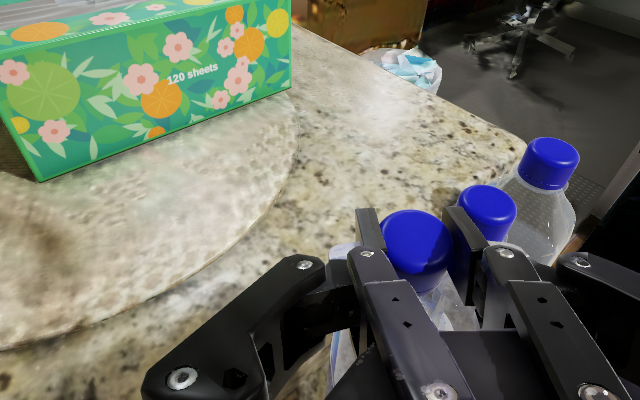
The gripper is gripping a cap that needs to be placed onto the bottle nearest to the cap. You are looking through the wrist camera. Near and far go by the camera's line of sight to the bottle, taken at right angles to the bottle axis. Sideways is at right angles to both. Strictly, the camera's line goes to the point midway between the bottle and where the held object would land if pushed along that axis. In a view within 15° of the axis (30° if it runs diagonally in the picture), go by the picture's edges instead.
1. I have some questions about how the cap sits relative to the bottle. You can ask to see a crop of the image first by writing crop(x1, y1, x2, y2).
crop(320, 220, 470, 370)
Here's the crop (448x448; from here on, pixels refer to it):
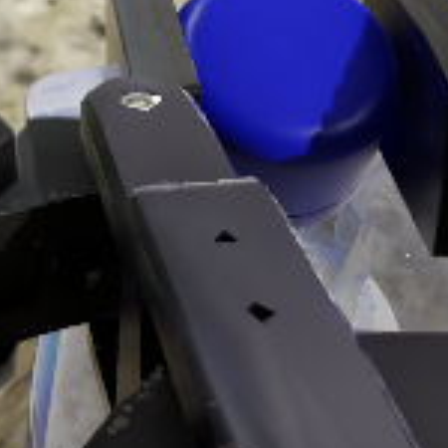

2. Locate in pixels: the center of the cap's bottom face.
(258, 134)

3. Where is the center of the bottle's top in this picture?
(290, 225)

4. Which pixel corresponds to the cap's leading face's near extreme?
(227, 224)

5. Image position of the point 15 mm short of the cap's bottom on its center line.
(278, 73)

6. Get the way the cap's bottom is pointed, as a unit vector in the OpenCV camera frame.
[0.00, 0.64, 0.77]

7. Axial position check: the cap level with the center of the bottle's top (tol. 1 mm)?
No

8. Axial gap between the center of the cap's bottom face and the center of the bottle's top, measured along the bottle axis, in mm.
11.6 mm

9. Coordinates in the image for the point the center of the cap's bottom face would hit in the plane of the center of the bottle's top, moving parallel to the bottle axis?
(243, 184)

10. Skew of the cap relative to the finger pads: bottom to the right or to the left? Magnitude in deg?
Left, 1.2°

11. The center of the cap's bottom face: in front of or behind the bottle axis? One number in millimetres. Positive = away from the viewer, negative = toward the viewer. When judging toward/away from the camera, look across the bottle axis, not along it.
3.9

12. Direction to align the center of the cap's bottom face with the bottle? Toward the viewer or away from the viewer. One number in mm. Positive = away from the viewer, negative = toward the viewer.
-3.9

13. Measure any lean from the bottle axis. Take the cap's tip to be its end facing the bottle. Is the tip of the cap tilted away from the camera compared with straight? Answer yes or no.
yes

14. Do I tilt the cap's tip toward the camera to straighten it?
Yes.
